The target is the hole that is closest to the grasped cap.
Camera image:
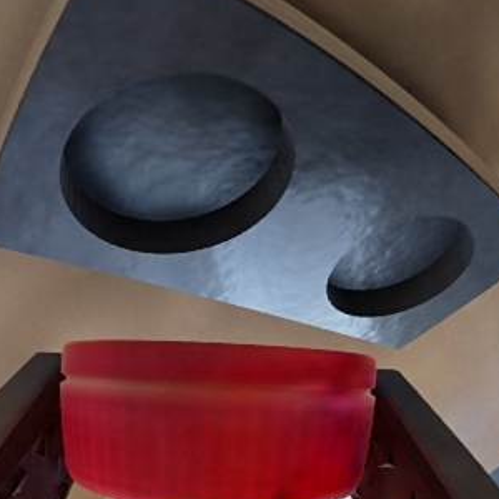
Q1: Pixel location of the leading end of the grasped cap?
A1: (219, 352)
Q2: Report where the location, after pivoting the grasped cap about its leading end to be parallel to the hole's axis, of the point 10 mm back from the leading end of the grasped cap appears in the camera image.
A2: (233, 421)
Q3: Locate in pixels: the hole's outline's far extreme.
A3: (194, 251)
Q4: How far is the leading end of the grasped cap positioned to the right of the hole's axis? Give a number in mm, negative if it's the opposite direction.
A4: 0.9
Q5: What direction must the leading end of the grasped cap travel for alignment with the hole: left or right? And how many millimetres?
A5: 0.9 mm left
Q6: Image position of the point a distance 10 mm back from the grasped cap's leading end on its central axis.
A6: (216, 427)
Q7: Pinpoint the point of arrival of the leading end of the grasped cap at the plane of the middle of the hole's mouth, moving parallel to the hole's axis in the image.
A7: (182, 166)
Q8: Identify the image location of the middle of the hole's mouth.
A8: (179, 175)
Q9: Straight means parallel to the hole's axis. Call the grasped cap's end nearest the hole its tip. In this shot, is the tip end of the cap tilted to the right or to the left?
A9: It's tilted to the right.
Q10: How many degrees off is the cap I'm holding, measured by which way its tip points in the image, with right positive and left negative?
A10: 14°
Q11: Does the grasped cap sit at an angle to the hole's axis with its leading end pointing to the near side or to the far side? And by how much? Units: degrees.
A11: 26 deg to the near side
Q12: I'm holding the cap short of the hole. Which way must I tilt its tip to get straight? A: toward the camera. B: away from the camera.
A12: B
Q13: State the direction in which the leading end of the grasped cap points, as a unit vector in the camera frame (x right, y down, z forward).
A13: [0.05, -1.00, 0.03]
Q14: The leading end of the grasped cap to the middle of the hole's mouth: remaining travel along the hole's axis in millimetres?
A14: 38.9 mm
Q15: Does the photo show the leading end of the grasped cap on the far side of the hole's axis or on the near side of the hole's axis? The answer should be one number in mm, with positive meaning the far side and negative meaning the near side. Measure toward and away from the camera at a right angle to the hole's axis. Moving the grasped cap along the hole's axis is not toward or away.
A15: -2.1
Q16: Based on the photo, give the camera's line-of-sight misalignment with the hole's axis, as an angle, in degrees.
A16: 40
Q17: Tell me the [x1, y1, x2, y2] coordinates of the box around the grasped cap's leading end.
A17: [62, 339, 376, 360]
